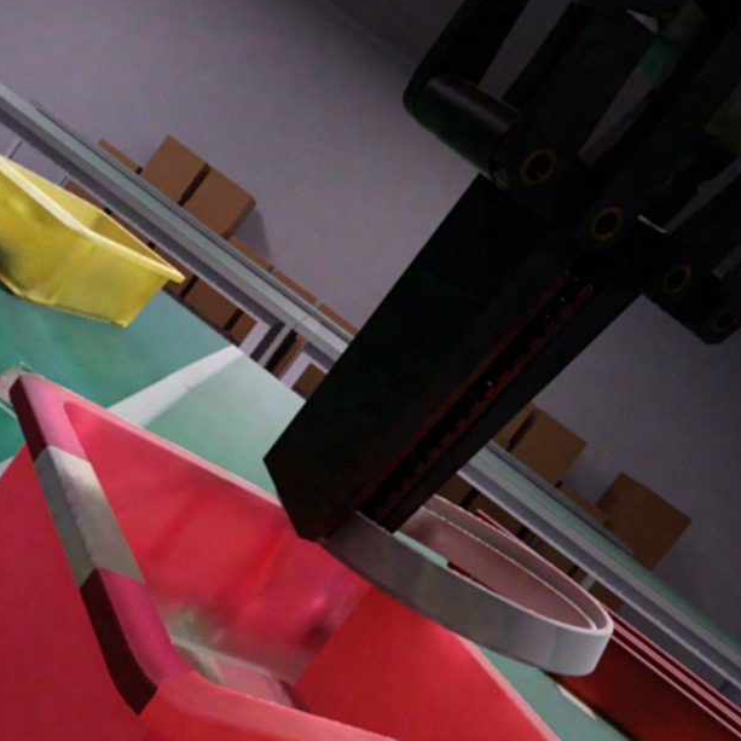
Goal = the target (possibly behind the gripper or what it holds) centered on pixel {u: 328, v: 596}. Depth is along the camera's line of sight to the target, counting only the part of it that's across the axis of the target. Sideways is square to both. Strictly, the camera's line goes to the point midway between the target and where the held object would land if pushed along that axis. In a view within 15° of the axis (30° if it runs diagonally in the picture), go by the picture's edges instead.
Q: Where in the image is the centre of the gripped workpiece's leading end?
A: (417, 573)
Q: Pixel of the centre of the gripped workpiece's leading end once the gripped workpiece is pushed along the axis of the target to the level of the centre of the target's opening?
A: (376, 626)
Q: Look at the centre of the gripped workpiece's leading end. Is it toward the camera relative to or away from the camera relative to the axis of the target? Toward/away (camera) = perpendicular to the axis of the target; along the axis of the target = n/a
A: away
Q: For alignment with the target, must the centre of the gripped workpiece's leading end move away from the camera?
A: no
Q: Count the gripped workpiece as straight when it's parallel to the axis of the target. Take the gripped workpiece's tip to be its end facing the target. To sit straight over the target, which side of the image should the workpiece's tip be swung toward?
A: Left
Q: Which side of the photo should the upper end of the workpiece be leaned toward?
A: The right.
